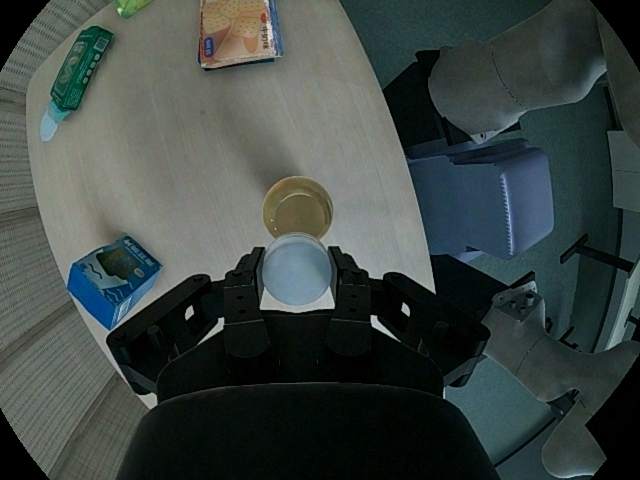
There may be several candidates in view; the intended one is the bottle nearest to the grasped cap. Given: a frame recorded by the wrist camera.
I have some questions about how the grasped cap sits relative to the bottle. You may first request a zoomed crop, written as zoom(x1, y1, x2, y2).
zoom(210, 160, 380, 330)
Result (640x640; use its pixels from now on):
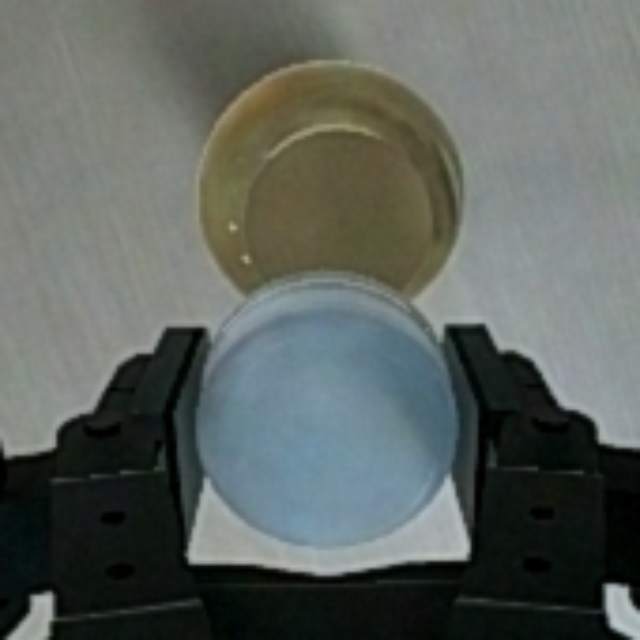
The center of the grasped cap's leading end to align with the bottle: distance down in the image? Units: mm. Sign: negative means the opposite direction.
-24.2
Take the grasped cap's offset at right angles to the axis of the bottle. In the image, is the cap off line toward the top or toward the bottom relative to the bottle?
Toward the bottom
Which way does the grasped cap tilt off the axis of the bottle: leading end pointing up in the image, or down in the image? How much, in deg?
5° up
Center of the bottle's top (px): (338,223)
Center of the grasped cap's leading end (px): (325,388)
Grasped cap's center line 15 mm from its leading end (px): (326,426)
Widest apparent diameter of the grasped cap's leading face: 244 px
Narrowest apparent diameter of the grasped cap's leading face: 224 px
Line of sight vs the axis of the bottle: 8°
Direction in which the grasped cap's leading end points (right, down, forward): [-0.10, -0.30, 0.95]
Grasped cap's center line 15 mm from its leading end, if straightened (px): (328,418)
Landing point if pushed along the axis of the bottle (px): (322,349)
